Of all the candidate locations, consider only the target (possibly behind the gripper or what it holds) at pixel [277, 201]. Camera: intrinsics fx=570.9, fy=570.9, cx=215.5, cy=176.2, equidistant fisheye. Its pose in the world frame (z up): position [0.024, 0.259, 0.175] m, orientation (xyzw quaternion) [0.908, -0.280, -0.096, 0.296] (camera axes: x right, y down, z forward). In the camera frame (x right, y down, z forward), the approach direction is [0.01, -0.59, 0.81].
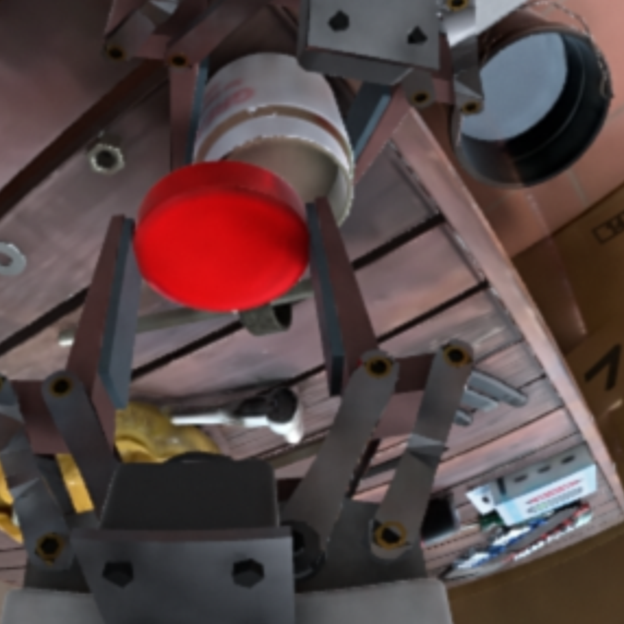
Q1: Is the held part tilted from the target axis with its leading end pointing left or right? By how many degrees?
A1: 0°
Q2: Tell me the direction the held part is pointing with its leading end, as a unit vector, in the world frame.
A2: [0.01, 0.02, -1.00]
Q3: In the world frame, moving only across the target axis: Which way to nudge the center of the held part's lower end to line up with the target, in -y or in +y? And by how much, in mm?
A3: -y, 5 mm
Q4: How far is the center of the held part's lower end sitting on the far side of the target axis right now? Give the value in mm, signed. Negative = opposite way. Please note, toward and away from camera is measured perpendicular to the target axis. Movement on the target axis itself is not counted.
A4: 5
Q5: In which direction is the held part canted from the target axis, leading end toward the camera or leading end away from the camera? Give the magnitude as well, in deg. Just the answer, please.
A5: Toward, 1°
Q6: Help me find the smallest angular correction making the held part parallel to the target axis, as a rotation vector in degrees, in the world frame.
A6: [-1, 0, 0]
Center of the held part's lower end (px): (221, 228)
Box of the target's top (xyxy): [200, 135, 352, 256]
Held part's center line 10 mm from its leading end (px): (222, 250)
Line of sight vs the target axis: 39°
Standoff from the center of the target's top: 6 mm
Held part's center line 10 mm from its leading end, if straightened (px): (221, 249)
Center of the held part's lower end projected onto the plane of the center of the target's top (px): (221, 216)
